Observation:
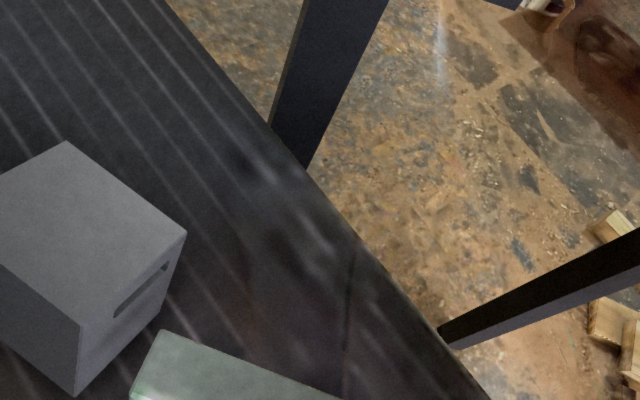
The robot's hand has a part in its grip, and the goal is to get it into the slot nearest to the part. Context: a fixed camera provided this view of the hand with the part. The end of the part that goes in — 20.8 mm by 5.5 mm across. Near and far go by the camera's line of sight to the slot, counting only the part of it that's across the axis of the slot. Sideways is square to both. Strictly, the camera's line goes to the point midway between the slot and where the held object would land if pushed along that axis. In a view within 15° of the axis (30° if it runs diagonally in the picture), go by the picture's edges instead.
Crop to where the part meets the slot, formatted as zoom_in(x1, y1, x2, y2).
zoom_in(0, 70, 330, 400)
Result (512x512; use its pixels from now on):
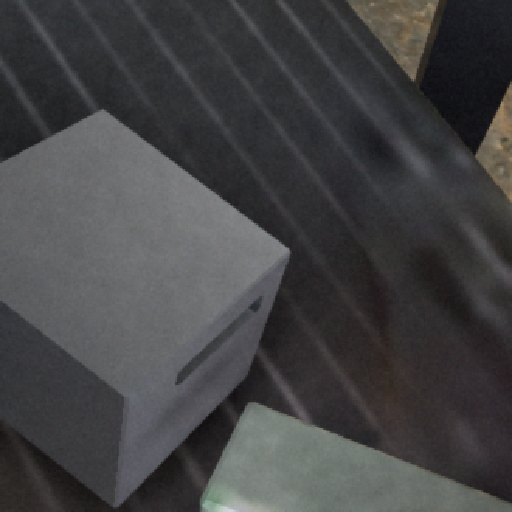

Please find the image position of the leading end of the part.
(221, 451)

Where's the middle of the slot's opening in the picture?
(221, 338)

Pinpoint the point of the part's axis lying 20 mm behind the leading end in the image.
(325, 491)

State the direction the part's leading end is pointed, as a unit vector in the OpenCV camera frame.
[-0.93, -0.38, -0.04]

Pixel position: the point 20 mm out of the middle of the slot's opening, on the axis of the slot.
(308, 404)

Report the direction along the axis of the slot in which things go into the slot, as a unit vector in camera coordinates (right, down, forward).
[-0.81, -0.59, 0.06]

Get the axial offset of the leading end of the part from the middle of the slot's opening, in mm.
12.6 mm

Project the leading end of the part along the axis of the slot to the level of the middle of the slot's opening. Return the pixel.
(166, 408)

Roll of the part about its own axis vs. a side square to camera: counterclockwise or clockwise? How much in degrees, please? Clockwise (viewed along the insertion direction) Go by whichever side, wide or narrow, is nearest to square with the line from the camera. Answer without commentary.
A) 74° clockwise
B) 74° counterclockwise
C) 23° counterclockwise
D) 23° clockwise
D

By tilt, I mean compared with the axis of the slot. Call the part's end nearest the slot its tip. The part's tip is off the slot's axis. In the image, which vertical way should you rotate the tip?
Up

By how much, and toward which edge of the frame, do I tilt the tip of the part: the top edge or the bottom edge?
15° toward the top edge
